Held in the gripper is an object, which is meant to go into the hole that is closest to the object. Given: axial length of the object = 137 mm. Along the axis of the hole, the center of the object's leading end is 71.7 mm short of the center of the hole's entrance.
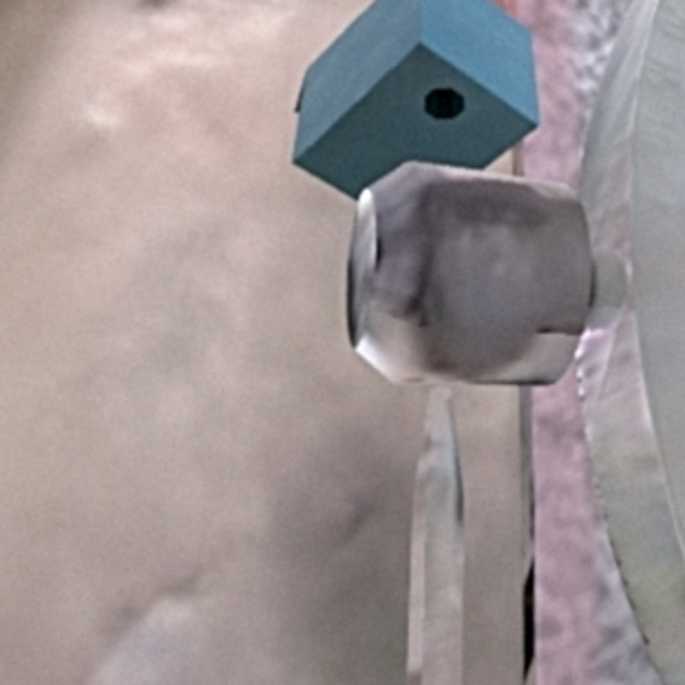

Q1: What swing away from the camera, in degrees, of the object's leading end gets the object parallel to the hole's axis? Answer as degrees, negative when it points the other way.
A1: +3
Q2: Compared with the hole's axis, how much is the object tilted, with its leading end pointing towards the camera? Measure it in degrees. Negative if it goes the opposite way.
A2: +3
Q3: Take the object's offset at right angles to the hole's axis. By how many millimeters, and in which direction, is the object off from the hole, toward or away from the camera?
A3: 6.5 mm away from the camera
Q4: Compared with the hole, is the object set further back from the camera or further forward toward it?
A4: Further back
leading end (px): (441,391)
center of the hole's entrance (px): (443,103)
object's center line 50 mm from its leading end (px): (435,663)
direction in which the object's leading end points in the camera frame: [0.02, -0.84, 0.54]
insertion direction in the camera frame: [0.02, -0.81, 0.59]
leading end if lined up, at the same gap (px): (441,370)
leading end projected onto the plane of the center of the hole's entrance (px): (443,126)
